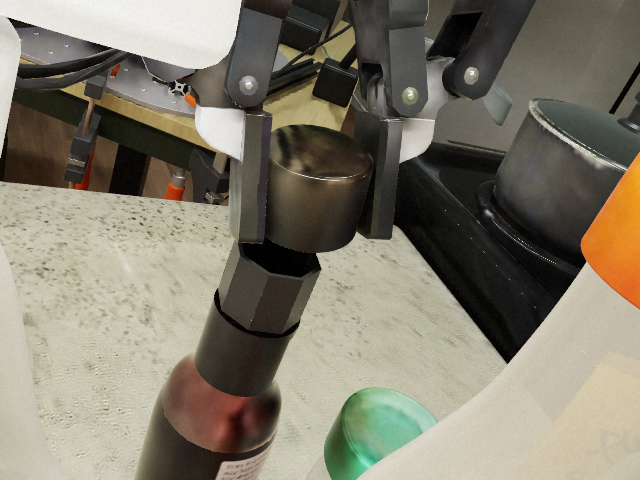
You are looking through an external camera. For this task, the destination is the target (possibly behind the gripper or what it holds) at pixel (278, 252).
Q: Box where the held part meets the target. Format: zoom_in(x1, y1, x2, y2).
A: zoom_in(170, 140, 390, 360)
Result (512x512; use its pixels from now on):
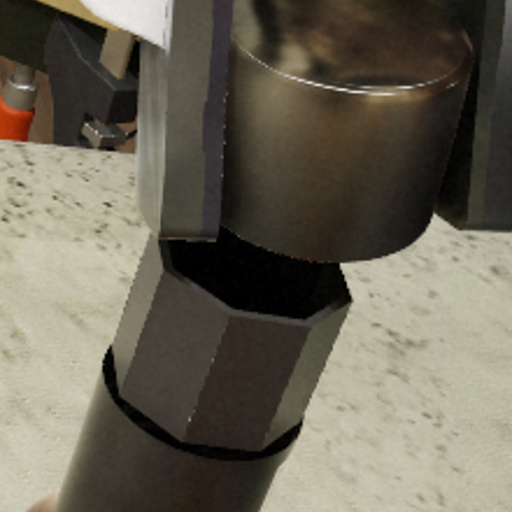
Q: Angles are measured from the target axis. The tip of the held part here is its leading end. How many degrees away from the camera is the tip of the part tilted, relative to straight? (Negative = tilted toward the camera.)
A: 6°
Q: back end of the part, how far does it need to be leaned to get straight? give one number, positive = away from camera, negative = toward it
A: +6°
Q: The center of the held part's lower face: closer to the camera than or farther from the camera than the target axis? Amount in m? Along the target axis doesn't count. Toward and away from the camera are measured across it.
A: farther, 0.006 m
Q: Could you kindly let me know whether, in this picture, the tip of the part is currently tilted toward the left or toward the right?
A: The tip is tilted toward the right.
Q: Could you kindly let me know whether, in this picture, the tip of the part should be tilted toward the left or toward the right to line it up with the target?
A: The tip should be tilted toward the left.
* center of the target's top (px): (253, 261)
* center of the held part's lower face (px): (311, 186)
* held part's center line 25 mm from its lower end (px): (347, 25)
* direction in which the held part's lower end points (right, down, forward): [-0.19, 0.80, 0.57]
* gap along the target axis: 0.011 m
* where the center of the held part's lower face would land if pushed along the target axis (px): (285, 251)
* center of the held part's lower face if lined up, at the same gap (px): (278, 194)
